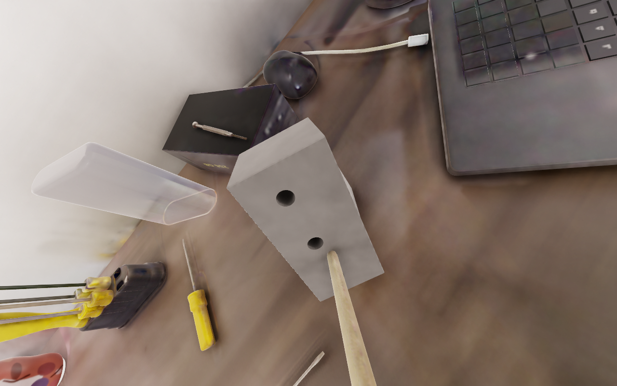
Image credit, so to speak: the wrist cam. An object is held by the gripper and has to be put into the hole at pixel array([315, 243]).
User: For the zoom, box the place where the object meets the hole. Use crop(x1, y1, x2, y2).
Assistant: crop(270, 210, 370, 310)
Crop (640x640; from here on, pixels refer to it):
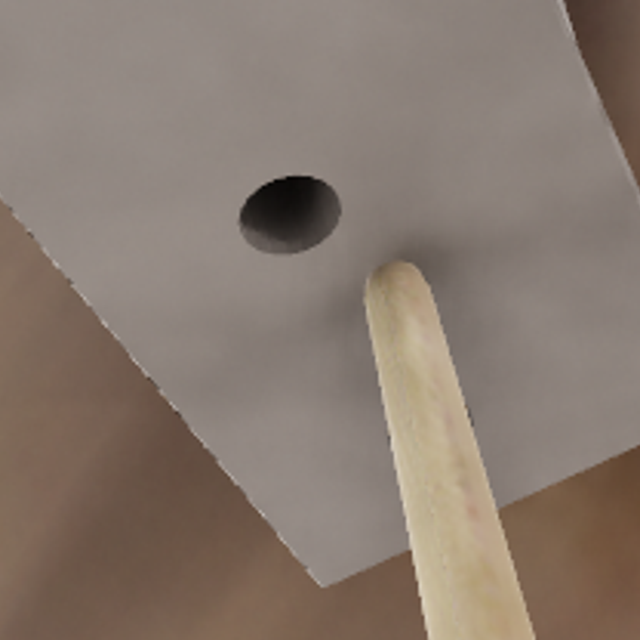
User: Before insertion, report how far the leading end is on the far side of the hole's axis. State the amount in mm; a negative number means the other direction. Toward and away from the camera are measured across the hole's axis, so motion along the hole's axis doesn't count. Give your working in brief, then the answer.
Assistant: Leading end at (392, 274), hole at (290, 216)
Gap along the axis ≈ 0.5 mm
Pushed straight in, it lands at (390, 269)
Its miss has a component of 81.5 px further from the camera
Scale that way ≈ 8.72 px/mm
Offset = 81.5 / 8.72 = 9.3 mm
Answer: 9.3
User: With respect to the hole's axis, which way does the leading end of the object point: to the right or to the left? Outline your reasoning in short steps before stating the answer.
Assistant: Leading end at (392, 274)
20 mm back along its center line: (443, 486)
If it were straight, that would be at (464, 482)
The difference has a component of 20.8 px to the left
At about 14.09 px/mm, that's 20.8 / 14.09 = 1.5 mm
Its tail end leans asin(1.5 / 20) = 4° that way, so its leading end points to the right
Answer: right
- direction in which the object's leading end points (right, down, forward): [-0.09, -0.50, 0.86]
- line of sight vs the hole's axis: 45°
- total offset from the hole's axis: 11.4 mm
